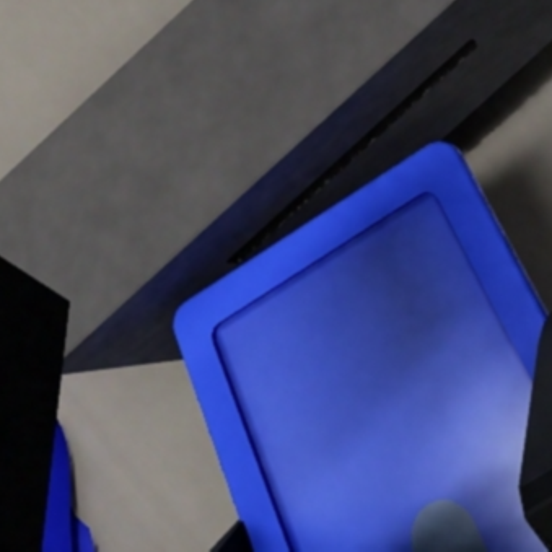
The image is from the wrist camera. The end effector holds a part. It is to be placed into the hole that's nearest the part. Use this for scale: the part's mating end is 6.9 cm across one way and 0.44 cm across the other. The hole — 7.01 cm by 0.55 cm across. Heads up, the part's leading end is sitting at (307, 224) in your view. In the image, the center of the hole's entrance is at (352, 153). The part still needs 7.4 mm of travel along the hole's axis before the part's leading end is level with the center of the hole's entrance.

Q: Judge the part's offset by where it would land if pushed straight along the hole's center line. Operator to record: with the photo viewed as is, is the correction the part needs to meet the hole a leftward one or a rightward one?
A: Rightward
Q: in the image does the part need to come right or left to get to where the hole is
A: right
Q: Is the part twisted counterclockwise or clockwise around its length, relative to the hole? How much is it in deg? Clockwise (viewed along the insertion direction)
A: clockwise, 1°
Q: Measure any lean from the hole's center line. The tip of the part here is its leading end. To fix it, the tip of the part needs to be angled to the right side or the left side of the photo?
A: It needs to be angled to the left side.
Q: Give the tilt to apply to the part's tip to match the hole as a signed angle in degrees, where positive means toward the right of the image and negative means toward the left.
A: -8°
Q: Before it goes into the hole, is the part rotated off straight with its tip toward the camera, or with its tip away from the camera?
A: It's rotated with its tip toward the camera.
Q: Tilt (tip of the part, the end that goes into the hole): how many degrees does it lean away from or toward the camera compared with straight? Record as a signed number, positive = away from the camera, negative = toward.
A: -5°
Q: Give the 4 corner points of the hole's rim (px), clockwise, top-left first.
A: (224, 262), (471, 38), (480, 44), (239, 263)
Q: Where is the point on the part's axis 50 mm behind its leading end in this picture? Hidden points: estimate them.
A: (420, 482)
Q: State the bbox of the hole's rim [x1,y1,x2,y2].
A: [224, 38, 480, 263]
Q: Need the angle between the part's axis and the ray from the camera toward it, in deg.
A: 76°
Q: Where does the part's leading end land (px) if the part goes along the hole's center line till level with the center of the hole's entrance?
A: (289, 194)
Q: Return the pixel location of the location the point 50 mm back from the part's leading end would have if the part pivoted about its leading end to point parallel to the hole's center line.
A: (451, 459)
